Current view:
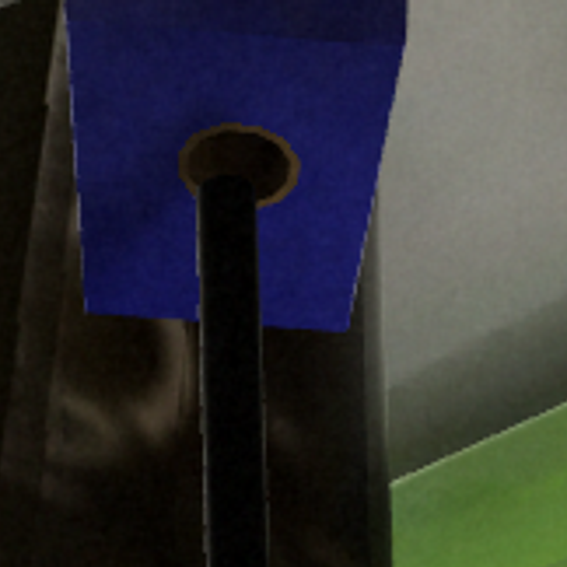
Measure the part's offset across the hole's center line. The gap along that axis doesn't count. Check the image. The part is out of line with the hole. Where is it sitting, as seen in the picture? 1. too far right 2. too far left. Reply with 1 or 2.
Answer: 2
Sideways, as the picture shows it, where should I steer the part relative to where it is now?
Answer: Further right
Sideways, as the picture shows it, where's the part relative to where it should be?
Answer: Too far left
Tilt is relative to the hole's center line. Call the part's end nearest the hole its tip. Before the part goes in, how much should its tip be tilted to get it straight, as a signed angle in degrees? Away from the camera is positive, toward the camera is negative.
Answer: +6°
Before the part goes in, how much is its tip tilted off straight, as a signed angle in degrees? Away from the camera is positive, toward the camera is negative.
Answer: -6°
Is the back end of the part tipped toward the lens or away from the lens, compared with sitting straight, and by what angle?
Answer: Away from the lens, 6°
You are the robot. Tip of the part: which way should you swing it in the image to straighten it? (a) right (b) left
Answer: a
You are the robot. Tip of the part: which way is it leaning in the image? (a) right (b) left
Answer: b
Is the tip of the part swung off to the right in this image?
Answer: No.
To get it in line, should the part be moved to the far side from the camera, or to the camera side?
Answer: To the far side from the camera, 5.9 mm.
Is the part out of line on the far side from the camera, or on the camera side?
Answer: On the camera side, 5.9 mm.
